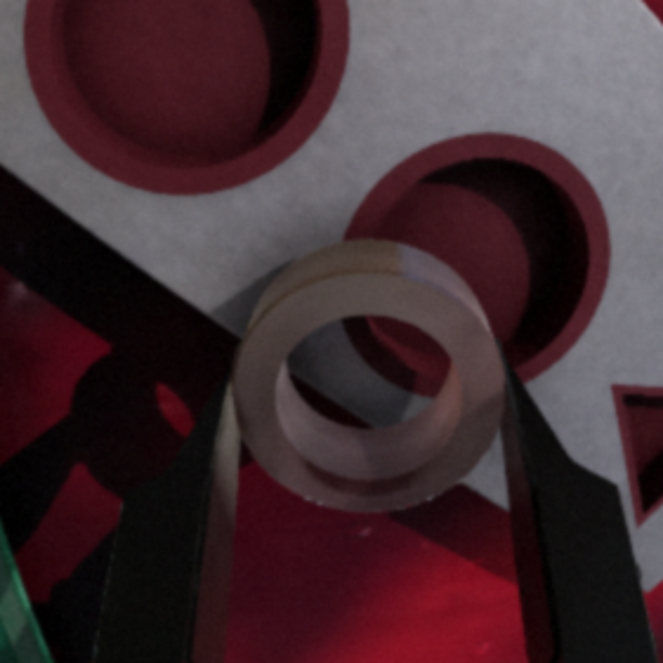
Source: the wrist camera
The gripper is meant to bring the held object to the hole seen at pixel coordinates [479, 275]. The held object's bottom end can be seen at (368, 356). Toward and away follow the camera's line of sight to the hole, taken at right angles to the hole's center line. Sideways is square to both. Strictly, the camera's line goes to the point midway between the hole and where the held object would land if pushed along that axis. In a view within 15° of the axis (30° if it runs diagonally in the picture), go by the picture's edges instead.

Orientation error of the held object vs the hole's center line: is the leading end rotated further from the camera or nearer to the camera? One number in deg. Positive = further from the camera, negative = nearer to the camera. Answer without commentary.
8
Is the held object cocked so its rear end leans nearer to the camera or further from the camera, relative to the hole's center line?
Nearer
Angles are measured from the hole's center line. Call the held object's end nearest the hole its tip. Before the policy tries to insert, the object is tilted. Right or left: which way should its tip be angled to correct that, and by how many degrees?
Left, 7 degrees
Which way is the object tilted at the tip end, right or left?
Right
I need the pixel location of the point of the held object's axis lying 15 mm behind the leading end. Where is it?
(368, 396)
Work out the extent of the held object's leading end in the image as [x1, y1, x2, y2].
[246, 239, 490, 460]
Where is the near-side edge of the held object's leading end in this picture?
(309, 252)
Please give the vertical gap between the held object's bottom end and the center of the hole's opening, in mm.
8 mm
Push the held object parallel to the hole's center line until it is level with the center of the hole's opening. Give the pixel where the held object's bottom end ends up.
(360, 334)
